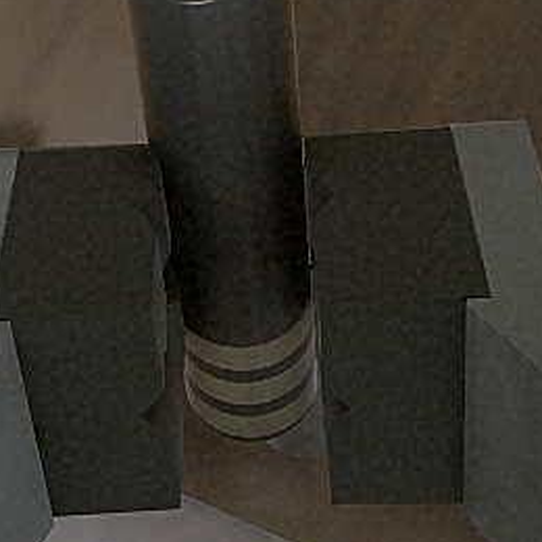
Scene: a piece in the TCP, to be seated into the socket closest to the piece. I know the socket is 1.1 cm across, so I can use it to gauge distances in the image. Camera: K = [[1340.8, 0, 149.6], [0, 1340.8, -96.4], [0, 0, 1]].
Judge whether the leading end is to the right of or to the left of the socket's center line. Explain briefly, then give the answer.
Leading end at (252, 393), socket at (316, 407)
Gap along the axis ≈ 3.5 mm
Pushed straight in, it lands at (255, 428)
Its miss has a component of 62.9 px left
Scale that way ≈ 12.51 px/mm
Offset = 62.9 / 12.51 = 5.0 mm
=> Left
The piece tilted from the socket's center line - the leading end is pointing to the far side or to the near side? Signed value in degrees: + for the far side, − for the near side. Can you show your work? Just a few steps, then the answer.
If it were straight, the piece would be seen about 48° from end-on
It's seen about 35° from end-on
Its back end leans 48 - 35 = 13° to the near side, so its leading end points to the far side
=> +13
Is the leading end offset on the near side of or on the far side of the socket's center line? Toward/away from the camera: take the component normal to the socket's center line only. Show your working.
Leading end at (252, 393), socket at (316, 407)
Gap along the axis ≈ 3.5 mm
Pushed straight in, it lands at (255, 428)
Its miss has a component of 18.7 px to the near side
Scale that way ≈ 9.19 px/mm
Offset = 18.7 / 9.19 = 2.0 mm
=> Near side
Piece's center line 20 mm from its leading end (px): (233, 222)
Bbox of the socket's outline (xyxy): [248, 359, 386, 458]
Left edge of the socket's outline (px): (248, 409)
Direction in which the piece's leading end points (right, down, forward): [0.11, 0.81, 0.57]
